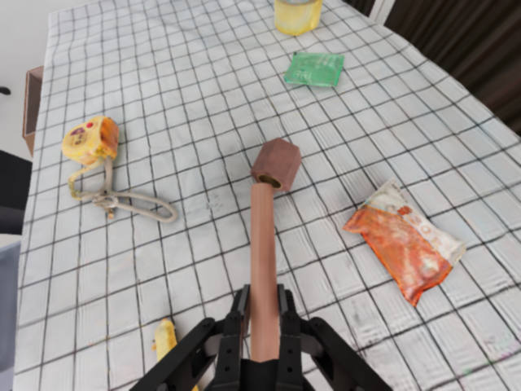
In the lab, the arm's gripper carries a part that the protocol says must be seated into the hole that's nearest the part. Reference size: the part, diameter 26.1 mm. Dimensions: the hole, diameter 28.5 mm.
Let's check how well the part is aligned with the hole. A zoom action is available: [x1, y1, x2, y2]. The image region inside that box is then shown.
[200, 170, 310, 280]
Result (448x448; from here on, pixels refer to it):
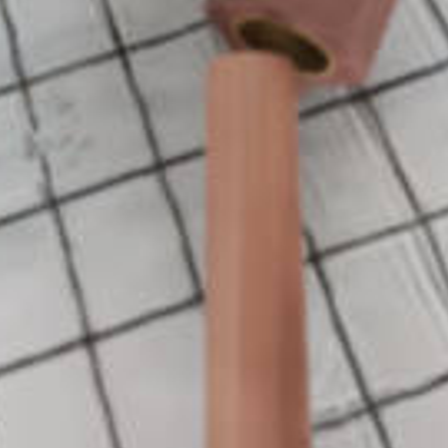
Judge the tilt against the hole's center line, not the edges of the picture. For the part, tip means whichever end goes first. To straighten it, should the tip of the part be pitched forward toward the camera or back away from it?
The tip should be pitched forward toward the camera.
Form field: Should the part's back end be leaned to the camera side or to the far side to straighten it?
The back end should be leaned 4° to the far side.
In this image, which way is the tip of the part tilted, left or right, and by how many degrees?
Left, 24 degrees
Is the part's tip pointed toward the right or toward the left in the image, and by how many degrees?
Toward the left, 24°
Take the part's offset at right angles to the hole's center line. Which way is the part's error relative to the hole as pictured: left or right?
Left
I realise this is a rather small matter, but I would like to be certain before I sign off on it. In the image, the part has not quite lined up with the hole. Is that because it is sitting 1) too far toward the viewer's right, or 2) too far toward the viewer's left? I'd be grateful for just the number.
2
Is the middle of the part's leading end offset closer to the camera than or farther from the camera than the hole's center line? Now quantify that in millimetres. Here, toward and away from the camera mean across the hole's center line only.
Hard to tell from this view: somewhere between 2.0 mm closer and 9.0 mm farther. I'd look again from closer, or from another side.
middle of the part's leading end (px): (250, 66)
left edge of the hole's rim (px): (237, 26)
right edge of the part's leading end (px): (294, 68)
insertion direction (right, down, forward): [0.40, -0.87, 0.29]
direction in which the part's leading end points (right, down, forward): [-0.02, -0.95, 0.32]
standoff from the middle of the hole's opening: 8.2 mm
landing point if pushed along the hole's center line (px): (261, 42)
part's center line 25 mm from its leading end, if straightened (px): (214, 143)
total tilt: 25°
